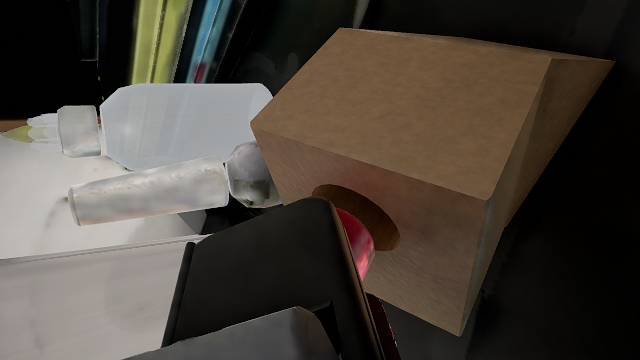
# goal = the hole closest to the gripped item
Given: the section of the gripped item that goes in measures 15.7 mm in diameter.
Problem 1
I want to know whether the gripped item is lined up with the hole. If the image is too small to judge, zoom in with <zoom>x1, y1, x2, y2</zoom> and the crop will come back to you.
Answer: <zoom>290, 120, 460, 290</zoom>
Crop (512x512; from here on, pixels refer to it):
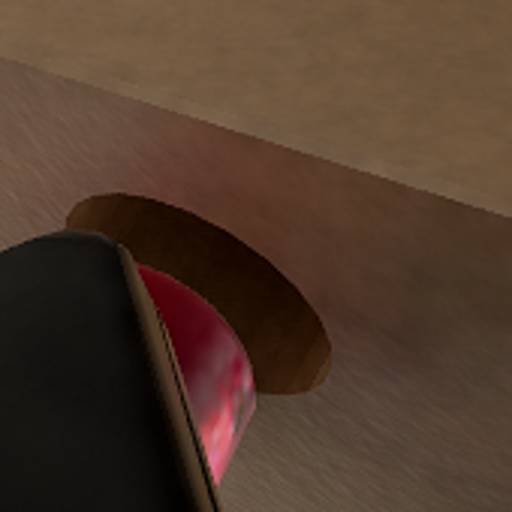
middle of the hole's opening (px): [192, 299]

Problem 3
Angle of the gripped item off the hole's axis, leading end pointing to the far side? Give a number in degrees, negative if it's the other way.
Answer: 9

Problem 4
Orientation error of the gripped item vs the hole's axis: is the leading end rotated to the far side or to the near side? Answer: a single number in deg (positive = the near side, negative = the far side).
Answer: -9
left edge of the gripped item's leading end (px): [64, 266]
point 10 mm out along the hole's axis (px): [103, 438]
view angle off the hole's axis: 63 degrees

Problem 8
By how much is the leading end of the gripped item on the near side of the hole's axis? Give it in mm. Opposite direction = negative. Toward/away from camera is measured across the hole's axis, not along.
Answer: 0

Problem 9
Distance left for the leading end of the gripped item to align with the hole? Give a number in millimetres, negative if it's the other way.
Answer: 0

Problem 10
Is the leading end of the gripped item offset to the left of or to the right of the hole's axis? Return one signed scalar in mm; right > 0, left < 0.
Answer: 0
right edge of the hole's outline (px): [322, 383]
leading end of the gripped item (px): [160, 335]
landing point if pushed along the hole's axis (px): [184, 297]
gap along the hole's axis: 3 mm
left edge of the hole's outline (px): [66, 217]
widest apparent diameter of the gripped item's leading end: 238 px
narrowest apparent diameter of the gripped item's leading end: 129 px
